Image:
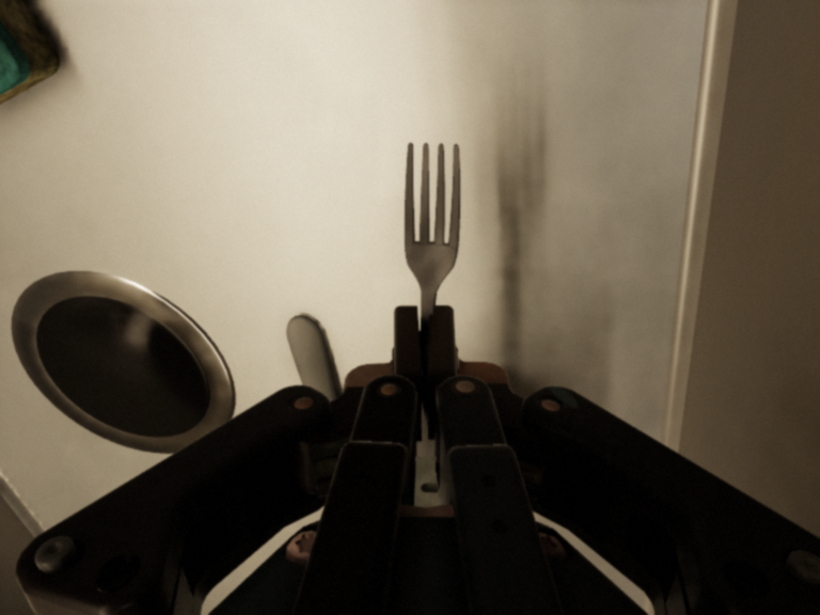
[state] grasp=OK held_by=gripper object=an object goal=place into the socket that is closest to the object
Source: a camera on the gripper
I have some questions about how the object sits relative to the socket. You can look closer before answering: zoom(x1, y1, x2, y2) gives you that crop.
zoom(360, 390, 470, 500)
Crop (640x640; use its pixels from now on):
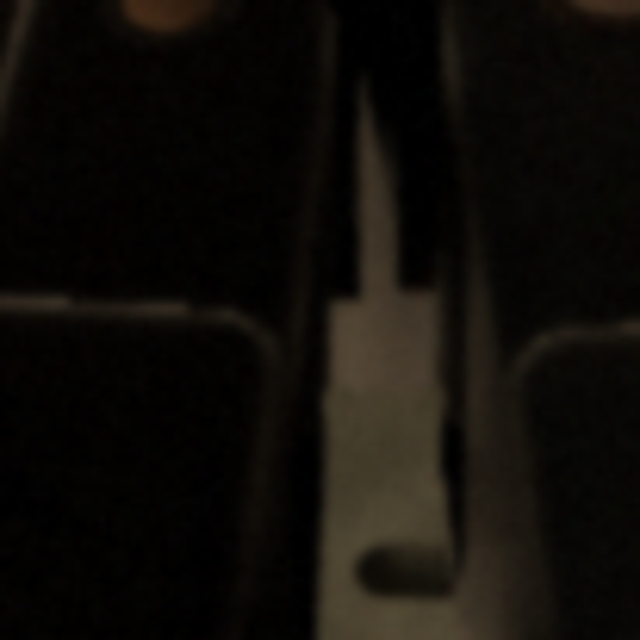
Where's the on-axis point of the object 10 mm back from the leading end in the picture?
(386, 248)
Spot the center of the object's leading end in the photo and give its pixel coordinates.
(383, 386)
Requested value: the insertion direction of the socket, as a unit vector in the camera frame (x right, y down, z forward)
[0.16, 0.85, 0.50]
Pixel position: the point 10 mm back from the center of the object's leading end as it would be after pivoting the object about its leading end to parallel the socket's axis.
(357, 257)
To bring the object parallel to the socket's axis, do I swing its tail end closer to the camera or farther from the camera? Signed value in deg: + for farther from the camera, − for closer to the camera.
-2
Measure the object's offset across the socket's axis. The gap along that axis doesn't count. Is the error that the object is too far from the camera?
Yes
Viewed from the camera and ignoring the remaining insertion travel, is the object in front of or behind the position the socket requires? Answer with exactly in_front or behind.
behind
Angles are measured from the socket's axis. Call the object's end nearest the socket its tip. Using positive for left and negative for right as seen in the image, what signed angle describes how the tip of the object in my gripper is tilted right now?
10°
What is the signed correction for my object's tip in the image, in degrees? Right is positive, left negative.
10°
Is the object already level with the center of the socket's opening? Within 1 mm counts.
No
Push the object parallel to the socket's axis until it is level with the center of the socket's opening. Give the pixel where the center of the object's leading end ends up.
(413, 533)
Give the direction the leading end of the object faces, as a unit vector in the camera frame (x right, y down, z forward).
[0.00, 0.89, 0.46]
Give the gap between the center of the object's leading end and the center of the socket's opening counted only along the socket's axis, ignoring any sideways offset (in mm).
12
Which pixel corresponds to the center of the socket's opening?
(421, 571)
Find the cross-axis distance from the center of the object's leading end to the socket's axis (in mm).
3
